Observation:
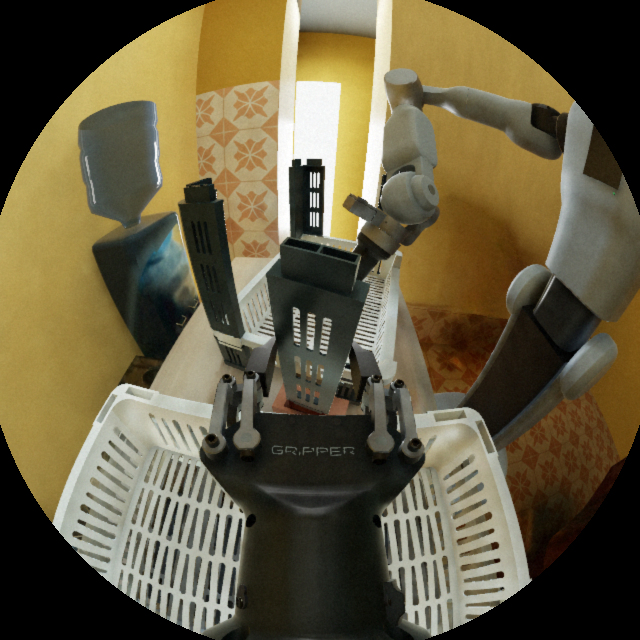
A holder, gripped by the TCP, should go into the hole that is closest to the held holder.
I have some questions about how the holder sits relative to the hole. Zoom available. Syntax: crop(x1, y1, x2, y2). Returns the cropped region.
crop(200, 250, 410, 460)
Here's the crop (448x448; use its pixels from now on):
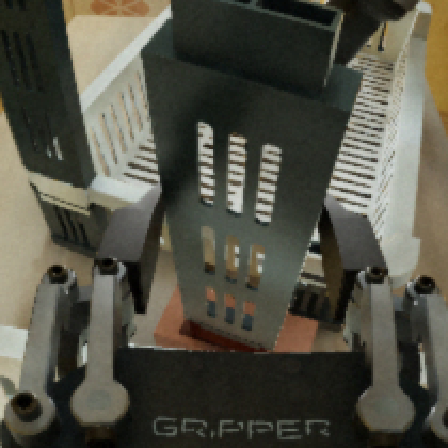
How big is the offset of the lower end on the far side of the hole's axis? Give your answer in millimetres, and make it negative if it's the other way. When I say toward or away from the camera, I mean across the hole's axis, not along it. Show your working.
Lower end at [232, 332], hole at [224, 336]
Gap along the axis ≈ 6.2 mm
Pushed straight in, it lands at [232, 337]
Its miss has a component of 0.6 px nearer to the camera
Scale that way ≈ 1.41 px/mm
Offset = 0.6 / 1.41 = 0.4 mm
Final answer: -0.4
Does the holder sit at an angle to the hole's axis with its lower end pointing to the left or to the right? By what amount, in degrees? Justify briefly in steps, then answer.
Lower end at [232, 332]
50 mm back along its center line: [234, 303]
If it were straight, that would be at [233, 289]
The difference has a component of 0.9 px to the right
At about 1.92 px/mm, that's 0.9 / 1.92 = 0.5 mm
Its back end leans asin(0.5 / 50) = 1° that way, so its lower end points to the left
Final answer: 1° left
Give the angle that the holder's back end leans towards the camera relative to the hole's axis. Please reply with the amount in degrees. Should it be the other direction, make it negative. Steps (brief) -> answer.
If it were straight, the holder would be seen about 27° from end-on
It's seen about 18° from end-on
Its back end leans 27 - 18 = 9° nearer to the camera, so its lower end points further from the camera
Final answer: 9
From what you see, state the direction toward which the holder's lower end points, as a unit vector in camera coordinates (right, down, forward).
[-0.06, 0.63, 0.78]
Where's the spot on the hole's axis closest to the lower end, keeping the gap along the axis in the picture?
[224, 331]
